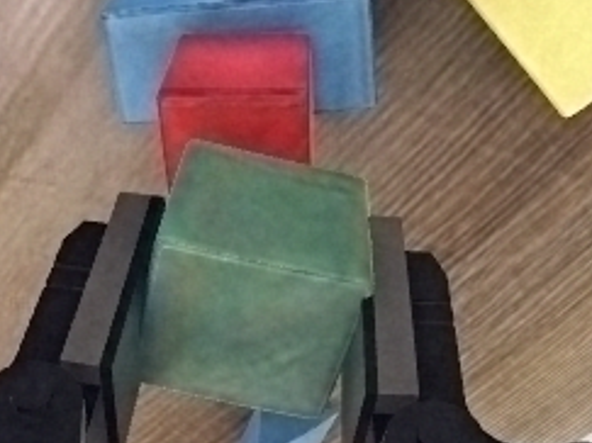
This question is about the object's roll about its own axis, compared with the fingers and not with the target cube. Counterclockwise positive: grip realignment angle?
+9°

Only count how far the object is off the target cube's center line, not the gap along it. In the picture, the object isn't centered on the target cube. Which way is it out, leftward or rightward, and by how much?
Rightward, 6 mm

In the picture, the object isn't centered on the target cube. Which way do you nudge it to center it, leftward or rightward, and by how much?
Leftward, 6 mm

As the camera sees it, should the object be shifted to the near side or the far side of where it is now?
the far side

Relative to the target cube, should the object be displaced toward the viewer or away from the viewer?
Away from the viewer

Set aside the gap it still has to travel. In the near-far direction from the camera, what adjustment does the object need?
Move it farther from the camera.

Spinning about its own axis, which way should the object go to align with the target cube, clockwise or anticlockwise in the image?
It should go anticlockwise.
